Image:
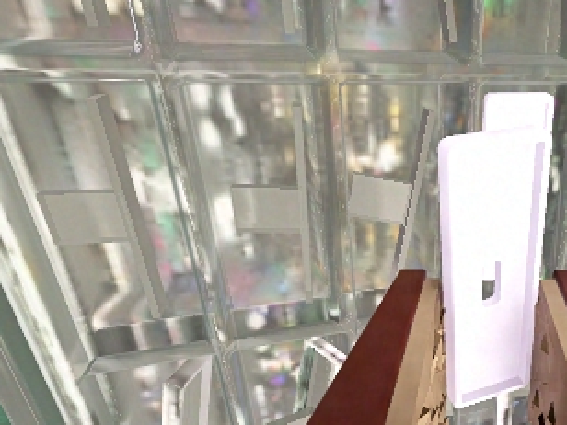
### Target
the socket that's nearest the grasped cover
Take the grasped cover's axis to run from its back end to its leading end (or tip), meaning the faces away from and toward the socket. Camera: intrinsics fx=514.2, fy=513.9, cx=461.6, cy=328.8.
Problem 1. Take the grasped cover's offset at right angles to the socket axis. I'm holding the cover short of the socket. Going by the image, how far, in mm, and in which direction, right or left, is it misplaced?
0.7 mm, left
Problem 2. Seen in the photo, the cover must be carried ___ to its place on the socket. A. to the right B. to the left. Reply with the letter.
A
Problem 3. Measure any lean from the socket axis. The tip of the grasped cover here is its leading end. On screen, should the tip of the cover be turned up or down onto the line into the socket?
down
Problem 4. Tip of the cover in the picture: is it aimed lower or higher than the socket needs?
higher
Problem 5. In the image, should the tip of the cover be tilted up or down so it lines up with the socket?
down
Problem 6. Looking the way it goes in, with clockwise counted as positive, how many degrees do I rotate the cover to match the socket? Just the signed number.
+5
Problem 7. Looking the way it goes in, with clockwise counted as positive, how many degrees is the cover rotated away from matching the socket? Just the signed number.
-5
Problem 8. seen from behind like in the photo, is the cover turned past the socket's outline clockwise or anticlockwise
anticlockwise
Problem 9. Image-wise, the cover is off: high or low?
High
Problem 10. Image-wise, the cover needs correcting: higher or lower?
Lower
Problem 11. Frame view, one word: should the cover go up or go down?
down
